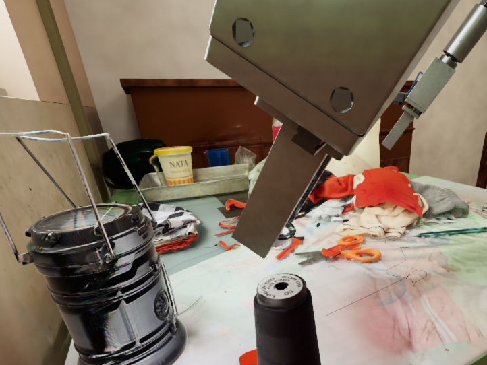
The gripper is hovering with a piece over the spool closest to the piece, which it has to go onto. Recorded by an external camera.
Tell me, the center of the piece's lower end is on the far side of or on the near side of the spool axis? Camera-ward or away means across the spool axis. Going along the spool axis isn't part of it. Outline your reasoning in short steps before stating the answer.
Leading end at [275, 239], spool at [281, 286]
Gap along the axis ≈ 29.6 mm
Pushed straight on, it lands at [279, 280]
Its miss has a component of 6.5 px to the far side
Scale that way ≈ 0.82 px/mm
Offset = 6.5 / 0.82 = 7.9 mm
Answer: far side
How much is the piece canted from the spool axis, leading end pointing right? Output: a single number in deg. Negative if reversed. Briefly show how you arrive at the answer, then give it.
Leading end at [275, 239]
10 mm back along its center line: [278, 226]
If it were straight, that would be at [273, 224]
The difference has a component of 4.2 px right
At about 1.66 px/mm, that's 4.2 / 1.66 = 2.5 mm
Its top leans asin(2.5 / 10) = 14° that way, so its leading end points left
Answer: -14
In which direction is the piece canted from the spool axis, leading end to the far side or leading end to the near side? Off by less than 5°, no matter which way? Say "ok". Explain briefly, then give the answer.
Leading end at [275, 239]
10 mm back along its center line: [278, 226]
If it were straight, that would be at [273, 224]
The difference has a component of 1.5 px to the near side
At about 0.59 px/mm, that's 1.5 / 0.59 = 2.5 mm
Its top leans asin(2.5 / 10) = 14° that way, so its leading end points to the far side
Answer: far side
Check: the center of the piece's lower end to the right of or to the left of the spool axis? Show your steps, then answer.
Leading end at [275, 239], spool at [281, 286]
Gap along the axis ≈ 29.6 mm
Pushed straight on, it lands at [279, 280]
Its miss has a component of 1.7 px left
Scale that way ≈ 1.55 px/mm
Offset = 1.7 / 1.55 = 1.1 mm
Answer: left
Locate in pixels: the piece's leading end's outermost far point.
[275, 229]
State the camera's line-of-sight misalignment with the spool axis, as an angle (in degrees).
57
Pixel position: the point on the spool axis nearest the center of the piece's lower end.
[277, 244]
